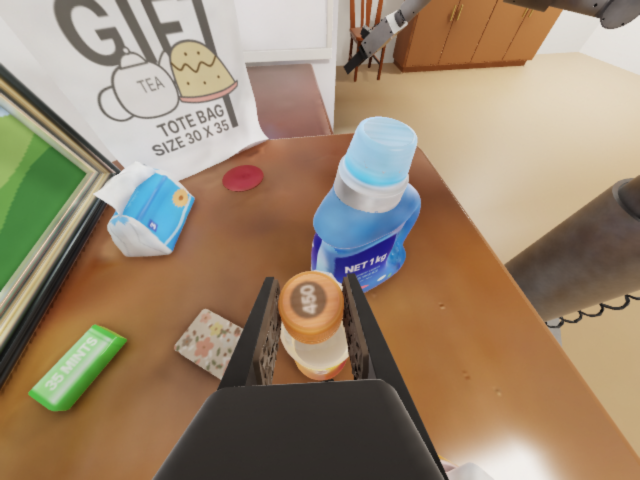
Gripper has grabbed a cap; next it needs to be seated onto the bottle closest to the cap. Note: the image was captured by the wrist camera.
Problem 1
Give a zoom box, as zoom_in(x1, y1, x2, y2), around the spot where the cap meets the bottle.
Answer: zoom_in(210, 200, 410, 400)
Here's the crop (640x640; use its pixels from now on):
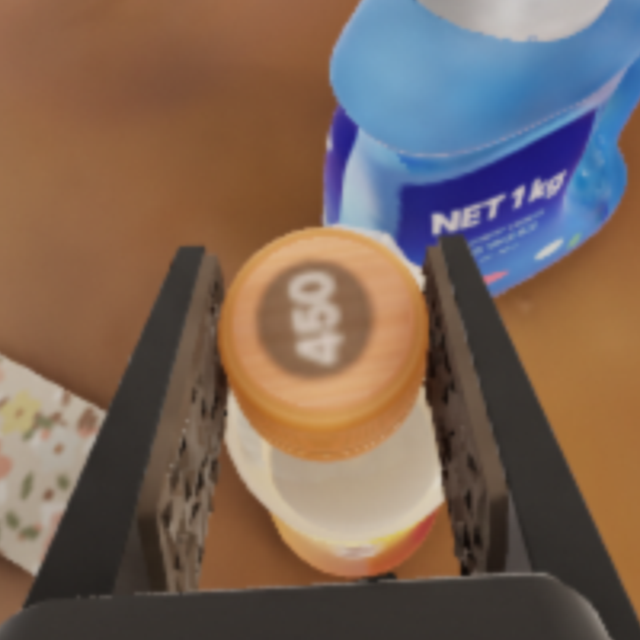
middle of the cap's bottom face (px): [327, 359]
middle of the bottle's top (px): [347, 287]
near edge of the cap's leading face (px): [333, 462]
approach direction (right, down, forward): [0.01, 0.58, 0.81]
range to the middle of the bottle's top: 13.2 cm
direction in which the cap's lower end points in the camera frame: [0.01, 0.59, 0.80]
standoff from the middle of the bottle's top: 4 mm
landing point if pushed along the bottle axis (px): [328, 367]
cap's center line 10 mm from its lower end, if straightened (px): [325, 338]

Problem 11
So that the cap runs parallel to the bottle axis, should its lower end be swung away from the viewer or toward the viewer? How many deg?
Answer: 1 deg away

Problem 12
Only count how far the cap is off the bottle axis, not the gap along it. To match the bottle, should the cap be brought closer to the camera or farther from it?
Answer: Farther

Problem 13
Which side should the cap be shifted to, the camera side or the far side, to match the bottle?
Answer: The far side, 14 mm.
